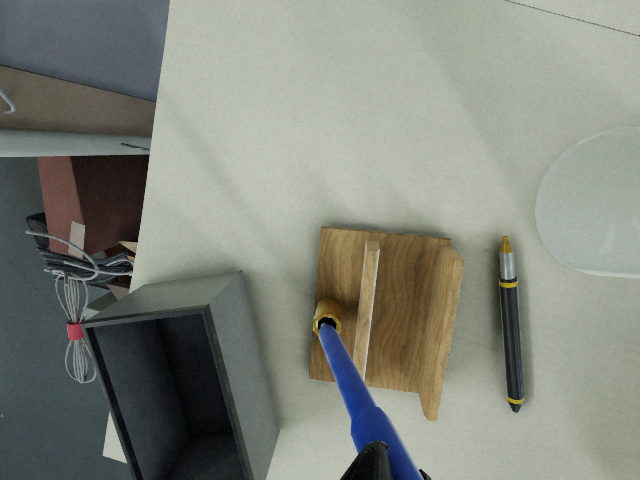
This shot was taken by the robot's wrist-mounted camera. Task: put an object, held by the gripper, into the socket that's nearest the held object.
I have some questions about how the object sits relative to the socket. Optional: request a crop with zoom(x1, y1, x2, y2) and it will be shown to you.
zoom(290, 280, 390, 380)
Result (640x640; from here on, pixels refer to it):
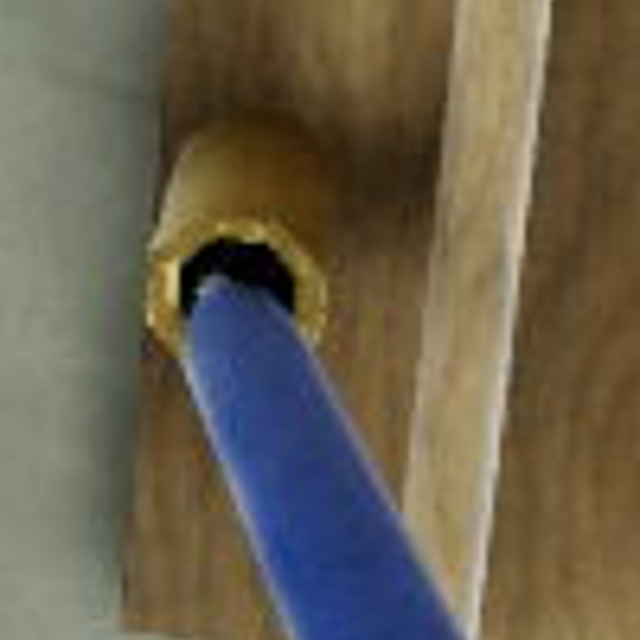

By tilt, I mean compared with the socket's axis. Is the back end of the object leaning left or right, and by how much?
Right, 13.8°

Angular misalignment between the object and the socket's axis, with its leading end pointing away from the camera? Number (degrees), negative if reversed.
8.2

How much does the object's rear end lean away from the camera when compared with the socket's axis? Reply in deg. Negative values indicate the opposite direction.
-8.2

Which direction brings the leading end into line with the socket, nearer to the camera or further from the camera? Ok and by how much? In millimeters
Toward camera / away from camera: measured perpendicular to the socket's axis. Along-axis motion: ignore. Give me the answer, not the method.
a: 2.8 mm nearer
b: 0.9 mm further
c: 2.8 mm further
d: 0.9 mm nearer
c

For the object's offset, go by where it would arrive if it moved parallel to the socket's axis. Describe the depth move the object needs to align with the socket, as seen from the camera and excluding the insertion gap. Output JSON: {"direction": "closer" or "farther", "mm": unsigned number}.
{"direction": "farther", "mm": 2.8}
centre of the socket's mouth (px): (235, 298)
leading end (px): (213, 285)
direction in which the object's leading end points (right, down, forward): [-0.16, -0.14, 0.98]
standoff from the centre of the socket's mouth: 3.9 mm
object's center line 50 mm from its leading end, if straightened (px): (147, 585)
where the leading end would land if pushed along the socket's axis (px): (217, 267)
